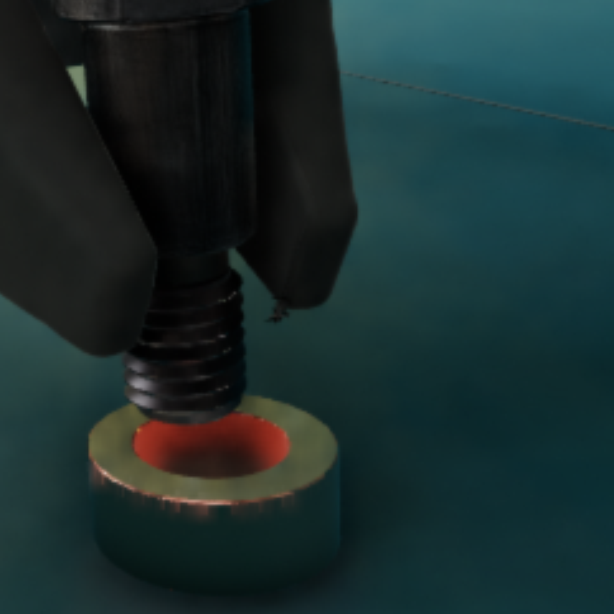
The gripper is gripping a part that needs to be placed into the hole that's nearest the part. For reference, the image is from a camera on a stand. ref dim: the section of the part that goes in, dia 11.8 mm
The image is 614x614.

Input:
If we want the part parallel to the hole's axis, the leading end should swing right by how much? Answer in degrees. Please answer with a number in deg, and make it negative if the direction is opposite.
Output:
-1
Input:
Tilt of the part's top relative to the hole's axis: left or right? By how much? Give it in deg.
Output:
1° left
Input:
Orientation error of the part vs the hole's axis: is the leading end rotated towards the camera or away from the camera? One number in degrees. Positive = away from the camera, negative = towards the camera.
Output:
0
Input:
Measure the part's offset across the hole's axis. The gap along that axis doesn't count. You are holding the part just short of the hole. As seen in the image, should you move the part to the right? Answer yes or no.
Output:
Yes
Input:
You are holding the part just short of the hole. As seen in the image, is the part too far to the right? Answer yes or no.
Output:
No
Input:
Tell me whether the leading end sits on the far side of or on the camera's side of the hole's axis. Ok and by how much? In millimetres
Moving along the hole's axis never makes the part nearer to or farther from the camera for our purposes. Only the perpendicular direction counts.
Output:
3.4 mm to the camera's side
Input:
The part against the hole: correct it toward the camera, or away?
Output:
away
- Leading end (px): (183, 403)
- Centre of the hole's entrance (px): (209, 442)
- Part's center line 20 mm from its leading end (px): (172, 212)
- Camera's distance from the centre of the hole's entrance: 13.8 cm
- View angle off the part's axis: 65°
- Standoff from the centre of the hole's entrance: 6.0 mm
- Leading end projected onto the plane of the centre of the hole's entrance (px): (185, 457)
